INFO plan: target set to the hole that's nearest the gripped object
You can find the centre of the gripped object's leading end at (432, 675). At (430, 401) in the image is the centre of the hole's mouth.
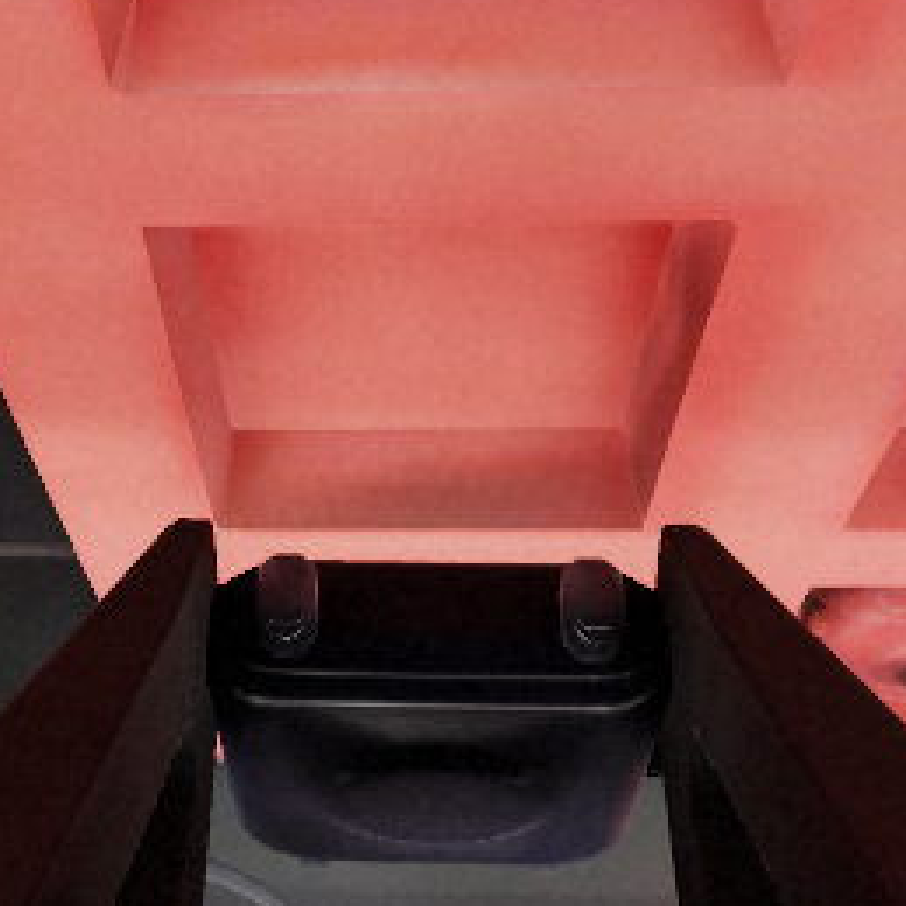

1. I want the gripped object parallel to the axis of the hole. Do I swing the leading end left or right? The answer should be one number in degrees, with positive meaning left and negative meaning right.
0
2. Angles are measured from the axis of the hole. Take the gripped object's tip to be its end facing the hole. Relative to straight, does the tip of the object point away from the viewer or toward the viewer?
away
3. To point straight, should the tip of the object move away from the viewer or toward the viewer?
toward
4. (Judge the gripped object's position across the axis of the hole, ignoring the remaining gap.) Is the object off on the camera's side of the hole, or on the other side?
the camera's side
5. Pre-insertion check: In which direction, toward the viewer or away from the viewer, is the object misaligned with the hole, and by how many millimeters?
Toward the viewer, 3.8 mm
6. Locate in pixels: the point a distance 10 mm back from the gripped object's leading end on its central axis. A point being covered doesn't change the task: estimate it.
(434, 801)
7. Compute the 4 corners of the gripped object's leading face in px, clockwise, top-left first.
(200, 549), (677, 557), (615, 775), (244, 766)
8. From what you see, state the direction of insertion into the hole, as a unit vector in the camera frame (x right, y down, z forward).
[0.02, -0.78, 0.63]
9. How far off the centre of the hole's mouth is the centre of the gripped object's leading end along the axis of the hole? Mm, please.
27.5 mm
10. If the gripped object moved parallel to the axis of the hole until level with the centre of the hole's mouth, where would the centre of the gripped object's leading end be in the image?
(425, 381)
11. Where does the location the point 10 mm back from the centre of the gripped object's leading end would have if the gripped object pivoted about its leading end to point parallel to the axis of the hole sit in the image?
(435, 805)
